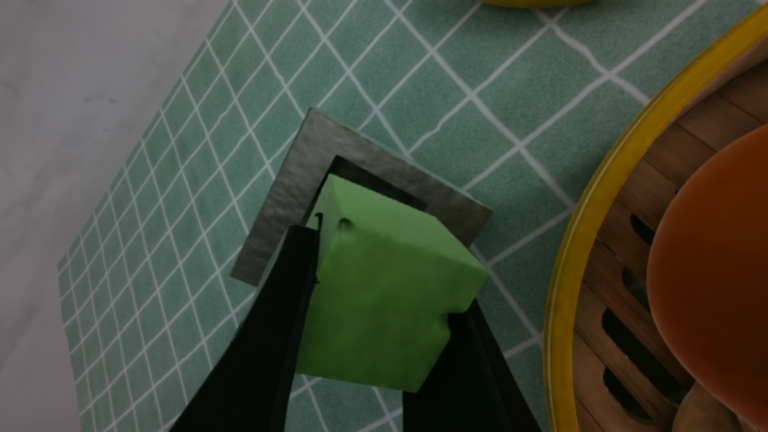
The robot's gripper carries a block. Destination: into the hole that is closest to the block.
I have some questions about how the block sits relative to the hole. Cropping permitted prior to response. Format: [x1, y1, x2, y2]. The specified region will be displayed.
[210, 130, 480, 400]
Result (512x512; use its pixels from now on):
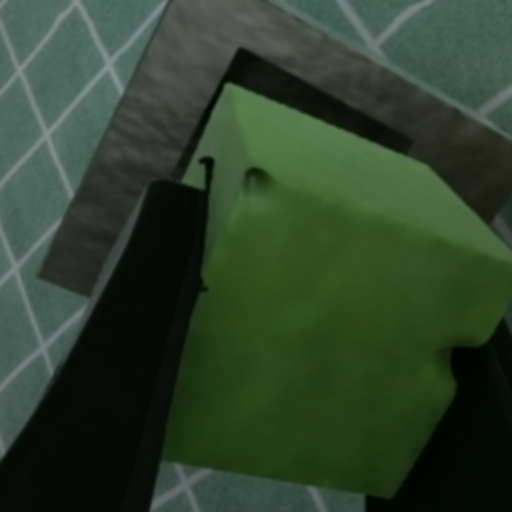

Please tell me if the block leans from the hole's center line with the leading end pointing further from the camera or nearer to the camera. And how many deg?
Nearer, 4.3 degrees

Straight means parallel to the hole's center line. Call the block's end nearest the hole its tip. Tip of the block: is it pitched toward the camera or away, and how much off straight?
Toward, 4.3°

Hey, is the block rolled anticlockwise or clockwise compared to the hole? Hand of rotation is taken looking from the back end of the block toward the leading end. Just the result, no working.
Anticlockwise

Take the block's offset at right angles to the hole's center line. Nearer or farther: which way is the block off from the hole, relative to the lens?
Nearer

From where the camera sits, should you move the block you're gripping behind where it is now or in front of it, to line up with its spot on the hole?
Behind

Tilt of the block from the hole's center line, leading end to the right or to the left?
Left

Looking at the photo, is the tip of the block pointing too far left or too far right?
It's pointing too far left.

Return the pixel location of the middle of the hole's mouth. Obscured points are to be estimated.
[283, 181]

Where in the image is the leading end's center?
[285, 224]

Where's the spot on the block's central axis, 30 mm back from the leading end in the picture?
[335, 353]

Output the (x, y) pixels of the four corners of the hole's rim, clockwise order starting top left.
[238, 45], [416, 141], [320, 297], [147, 221]

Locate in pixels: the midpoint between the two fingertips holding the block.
[307, 264]

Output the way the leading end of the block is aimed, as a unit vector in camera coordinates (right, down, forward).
[-0.24, -0.37, 0.90]

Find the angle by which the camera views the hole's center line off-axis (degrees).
20.4 degrees

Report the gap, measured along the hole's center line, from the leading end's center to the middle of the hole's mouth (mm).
23.6 mm

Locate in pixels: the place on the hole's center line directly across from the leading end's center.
[290, 234]

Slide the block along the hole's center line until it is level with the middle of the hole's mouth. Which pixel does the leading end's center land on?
[278, 173]
